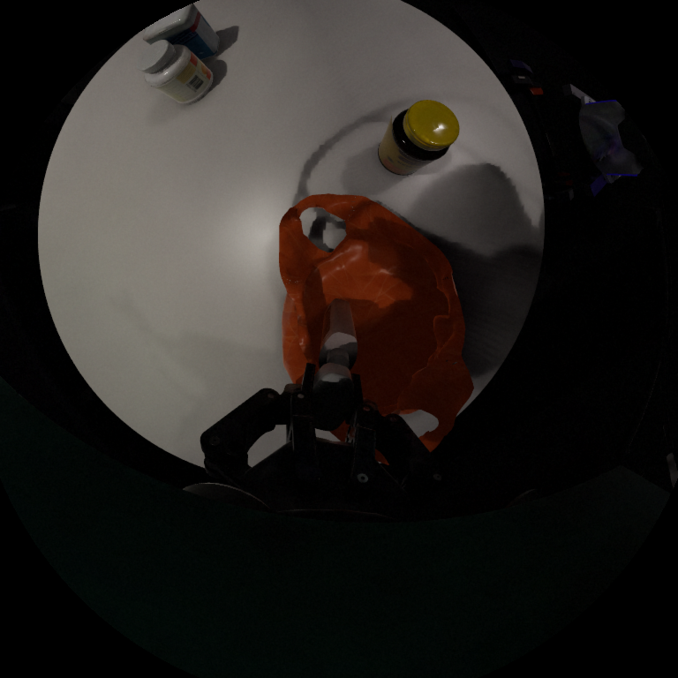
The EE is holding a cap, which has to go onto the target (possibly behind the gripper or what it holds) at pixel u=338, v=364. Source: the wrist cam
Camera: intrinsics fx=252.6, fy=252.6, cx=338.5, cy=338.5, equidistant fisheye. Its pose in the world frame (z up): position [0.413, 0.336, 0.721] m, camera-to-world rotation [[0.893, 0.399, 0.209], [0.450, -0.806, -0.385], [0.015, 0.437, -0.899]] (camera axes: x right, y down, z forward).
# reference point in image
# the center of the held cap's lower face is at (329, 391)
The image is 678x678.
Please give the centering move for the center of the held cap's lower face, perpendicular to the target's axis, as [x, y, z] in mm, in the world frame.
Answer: [1.1, 12.5, 0.0]
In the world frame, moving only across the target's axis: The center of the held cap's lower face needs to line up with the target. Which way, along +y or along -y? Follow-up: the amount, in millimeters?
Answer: +y, 12.5 mm
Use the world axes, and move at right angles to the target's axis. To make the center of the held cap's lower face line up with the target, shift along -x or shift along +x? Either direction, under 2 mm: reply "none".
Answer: none
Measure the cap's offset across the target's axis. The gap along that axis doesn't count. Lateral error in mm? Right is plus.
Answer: -6.5 mm
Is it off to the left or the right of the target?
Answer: left
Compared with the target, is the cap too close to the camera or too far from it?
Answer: Too far
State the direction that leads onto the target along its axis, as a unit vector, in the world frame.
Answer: [0.00, 0.00, -1.00]
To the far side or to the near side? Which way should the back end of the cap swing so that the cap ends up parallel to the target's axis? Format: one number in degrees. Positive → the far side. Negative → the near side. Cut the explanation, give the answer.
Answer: 11.2
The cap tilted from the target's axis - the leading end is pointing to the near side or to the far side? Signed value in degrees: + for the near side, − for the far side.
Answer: -11.2
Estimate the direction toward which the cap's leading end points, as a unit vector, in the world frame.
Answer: [0.04, -0.20, -0.98]
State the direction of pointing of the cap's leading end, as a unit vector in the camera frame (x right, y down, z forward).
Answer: [-0.07, -0.25, 0.96]
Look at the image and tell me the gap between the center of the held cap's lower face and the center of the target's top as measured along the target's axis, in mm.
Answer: 21.0 mm
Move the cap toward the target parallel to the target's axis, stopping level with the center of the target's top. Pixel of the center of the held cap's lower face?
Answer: (330, 375)
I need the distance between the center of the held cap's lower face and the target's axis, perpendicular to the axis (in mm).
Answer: 12.6 mm
